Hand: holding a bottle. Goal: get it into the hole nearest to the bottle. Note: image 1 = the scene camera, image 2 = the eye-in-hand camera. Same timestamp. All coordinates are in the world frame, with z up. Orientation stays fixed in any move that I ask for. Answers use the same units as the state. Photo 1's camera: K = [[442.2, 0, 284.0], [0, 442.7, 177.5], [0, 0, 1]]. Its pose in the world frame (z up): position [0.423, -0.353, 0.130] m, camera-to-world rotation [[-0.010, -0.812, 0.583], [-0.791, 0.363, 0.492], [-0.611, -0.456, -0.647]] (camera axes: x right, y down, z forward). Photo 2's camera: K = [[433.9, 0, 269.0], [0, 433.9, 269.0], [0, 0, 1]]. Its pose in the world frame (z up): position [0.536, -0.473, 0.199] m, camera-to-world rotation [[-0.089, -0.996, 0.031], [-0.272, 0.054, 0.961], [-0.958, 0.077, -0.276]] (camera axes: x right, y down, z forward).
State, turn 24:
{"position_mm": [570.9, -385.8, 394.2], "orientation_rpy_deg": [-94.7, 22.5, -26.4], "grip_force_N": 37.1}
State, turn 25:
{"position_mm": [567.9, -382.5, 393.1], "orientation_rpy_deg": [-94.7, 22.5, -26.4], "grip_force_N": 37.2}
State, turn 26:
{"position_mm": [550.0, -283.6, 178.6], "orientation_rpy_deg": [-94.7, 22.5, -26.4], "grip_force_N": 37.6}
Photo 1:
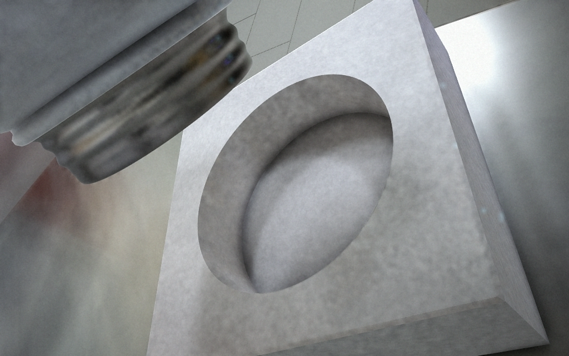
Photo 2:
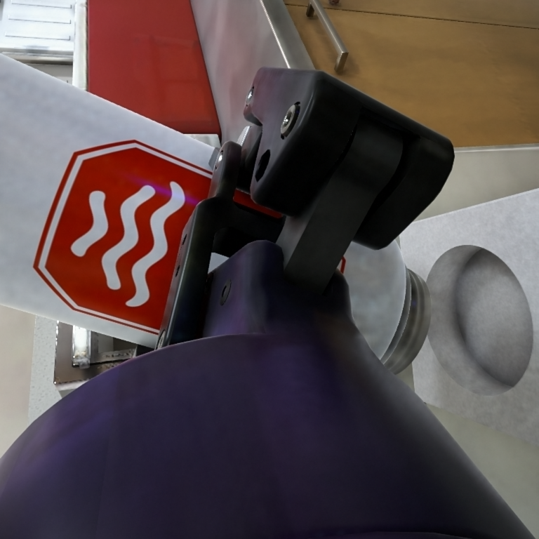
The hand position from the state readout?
[550.0, -283.6, 178.6]
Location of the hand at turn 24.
[570.9, -385.8, 394.2]
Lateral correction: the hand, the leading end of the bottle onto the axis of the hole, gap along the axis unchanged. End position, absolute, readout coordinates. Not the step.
[548.6, -293.4, 178.6]
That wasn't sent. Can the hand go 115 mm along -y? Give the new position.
[550.0, -398.6, 178.6]
